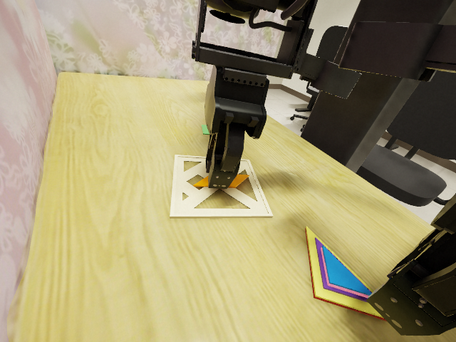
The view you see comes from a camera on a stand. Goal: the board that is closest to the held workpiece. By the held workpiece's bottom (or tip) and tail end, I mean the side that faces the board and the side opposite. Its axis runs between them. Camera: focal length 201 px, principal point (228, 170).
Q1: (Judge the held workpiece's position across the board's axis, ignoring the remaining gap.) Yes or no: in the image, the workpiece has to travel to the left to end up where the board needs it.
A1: Yes

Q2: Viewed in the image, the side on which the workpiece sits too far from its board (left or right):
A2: Right

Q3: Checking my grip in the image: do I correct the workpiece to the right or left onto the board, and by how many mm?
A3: Left, 7.0 mm
